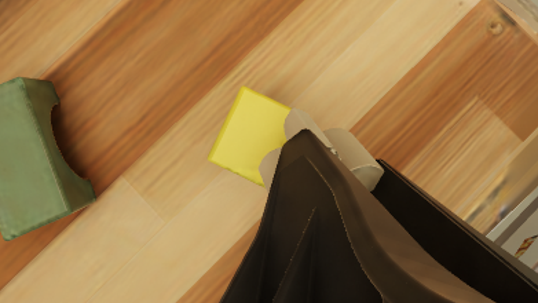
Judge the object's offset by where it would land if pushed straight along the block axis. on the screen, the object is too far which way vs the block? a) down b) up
a

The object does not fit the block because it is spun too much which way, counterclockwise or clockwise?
clockwise

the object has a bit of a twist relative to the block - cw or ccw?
cw

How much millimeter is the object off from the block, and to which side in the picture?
16 mm to the right

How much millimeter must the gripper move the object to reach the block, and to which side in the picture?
16 mm to the left
